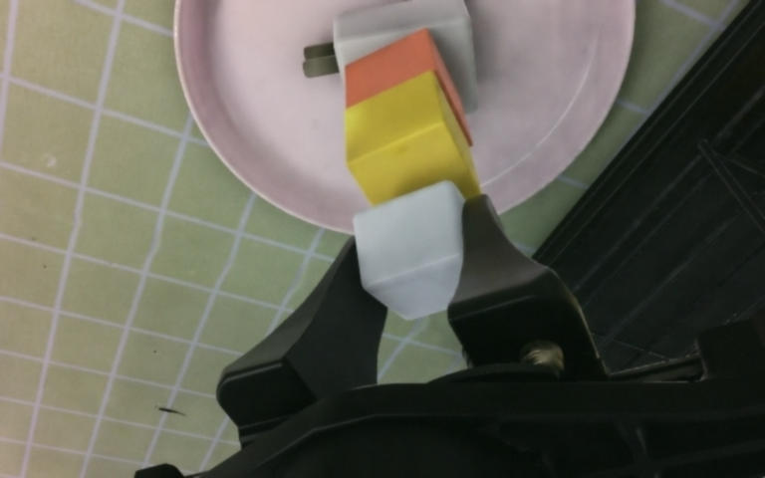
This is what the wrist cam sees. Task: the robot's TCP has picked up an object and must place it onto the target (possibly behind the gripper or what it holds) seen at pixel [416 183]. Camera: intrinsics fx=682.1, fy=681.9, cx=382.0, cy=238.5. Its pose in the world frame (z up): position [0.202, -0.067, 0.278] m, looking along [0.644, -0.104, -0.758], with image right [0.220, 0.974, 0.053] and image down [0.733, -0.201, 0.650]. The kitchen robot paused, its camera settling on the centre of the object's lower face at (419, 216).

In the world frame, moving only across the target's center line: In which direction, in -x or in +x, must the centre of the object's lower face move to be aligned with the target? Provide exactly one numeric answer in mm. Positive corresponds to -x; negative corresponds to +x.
6.0
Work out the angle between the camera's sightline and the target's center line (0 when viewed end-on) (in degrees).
36.4
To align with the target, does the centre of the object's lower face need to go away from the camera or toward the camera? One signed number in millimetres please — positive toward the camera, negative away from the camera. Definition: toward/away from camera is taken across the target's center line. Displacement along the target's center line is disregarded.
6.0
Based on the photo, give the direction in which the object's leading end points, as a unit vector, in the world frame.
[-0.37, -0.01, -0.93]
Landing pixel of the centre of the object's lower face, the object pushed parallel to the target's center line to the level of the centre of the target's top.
(417, 198)
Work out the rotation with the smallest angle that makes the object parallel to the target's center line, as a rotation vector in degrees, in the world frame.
[0, -22, 0]
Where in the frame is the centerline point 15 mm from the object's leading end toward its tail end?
(427, 258)
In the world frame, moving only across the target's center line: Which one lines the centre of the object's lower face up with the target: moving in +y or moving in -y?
+y
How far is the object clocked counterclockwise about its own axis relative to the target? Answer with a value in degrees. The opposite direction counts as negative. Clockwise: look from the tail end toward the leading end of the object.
0.6
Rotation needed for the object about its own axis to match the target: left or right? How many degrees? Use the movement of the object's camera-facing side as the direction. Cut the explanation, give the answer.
0.6 degrees right
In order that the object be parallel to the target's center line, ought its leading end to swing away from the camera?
yes
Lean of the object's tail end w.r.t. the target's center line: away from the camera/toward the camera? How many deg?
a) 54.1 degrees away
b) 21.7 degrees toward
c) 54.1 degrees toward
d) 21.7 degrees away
d
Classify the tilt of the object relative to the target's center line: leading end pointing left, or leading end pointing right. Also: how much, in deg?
1.7 degrees left
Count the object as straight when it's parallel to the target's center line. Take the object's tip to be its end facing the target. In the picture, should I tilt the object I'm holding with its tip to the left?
No
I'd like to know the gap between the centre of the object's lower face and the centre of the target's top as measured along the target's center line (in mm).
9.2
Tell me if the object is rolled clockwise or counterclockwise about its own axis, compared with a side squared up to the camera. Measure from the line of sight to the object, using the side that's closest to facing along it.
counterclockwise
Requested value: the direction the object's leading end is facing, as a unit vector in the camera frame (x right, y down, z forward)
[-0.14, -0.87, 0.47]
